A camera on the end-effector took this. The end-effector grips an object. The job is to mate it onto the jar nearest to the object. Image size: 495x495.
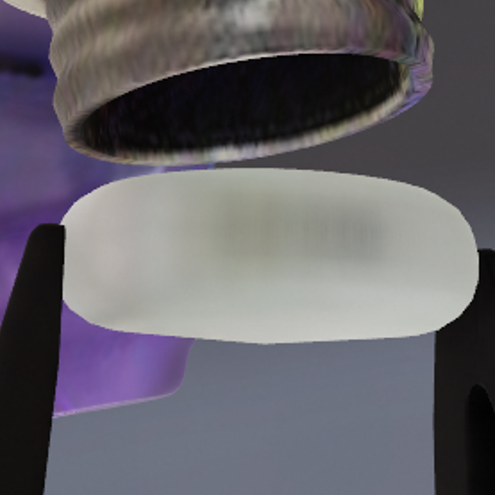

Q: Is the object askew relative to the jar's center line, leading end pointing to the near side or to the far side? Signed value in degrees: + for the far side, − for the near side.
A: -1

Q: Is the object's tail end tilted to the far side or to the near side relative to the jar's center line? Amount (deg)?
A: far side, 1 deg

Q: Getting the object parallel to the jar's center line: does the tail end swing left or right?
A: right

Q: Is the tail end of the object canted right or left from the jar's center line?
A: left

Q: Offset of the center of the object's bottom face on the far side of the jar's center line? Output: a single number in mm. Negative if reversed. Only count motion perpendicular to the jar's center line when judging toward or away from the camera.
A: -0.1

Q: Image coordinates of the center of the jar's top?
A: (251, 114)

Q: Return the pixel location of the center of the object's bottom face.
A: (266, 200)

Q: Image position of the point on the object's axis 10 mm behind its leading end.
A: (265, 284)

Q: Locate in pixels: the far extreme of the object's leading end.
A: (271, 228)

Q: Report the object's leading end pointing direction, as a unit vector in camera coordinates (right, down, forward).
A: [0.02, -0.93, 0.36]

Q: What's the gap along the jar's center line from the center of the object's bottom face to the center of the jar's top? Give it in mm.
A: 11.3 mm

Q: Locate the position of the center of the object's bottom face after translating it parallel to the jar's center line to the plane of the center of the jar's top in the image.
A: (253, 113)
